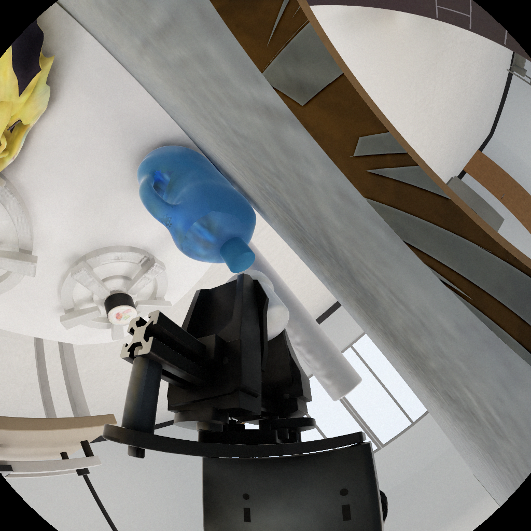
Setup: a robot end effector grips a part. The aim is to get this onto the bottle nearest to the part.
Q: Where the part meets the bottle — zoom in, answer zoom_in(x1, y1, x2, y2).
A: zoom_in(170, 220, 300, 350)
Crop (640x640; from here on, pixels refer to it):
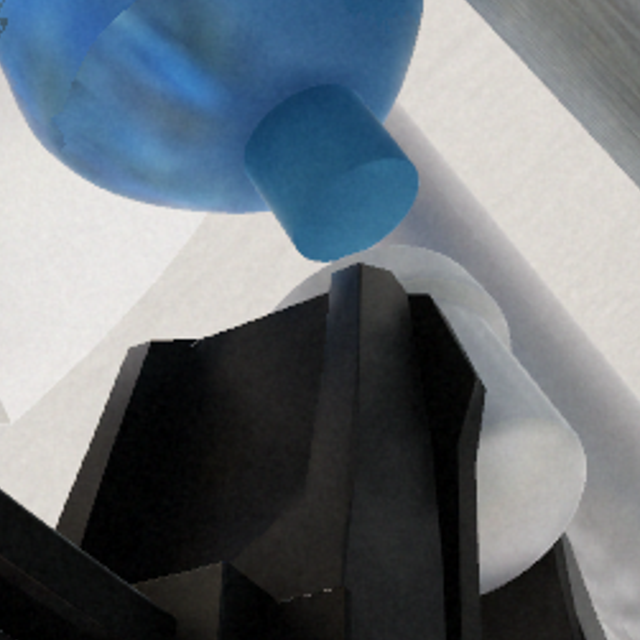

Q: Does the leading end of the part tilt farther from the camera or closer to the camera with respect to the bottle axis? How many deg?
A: farther, 20°

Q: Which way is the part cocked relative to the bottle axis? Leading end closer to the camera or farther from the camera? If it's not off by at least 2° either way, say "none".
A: farther

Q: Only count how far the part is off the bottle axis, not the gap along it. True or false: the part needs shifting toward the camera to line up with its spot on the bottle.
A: False
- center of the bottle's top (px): [359, 213]
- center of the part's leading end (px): [366, 360]
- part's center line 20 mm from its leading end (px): [466, 493]
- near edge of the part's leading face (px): [300, 277]
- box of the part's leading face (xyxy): [240, 242, 484, 465]
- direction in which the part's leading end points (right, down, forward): [-0.48, -0.46, 0.75]
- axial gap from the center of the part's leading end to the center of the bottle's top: 17.1 mm
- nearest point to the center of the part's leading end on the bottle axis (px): [446, 331]
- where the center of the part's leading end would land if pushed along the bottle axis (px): [282, 235]
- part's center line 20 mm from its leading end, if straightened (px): [483, 528]
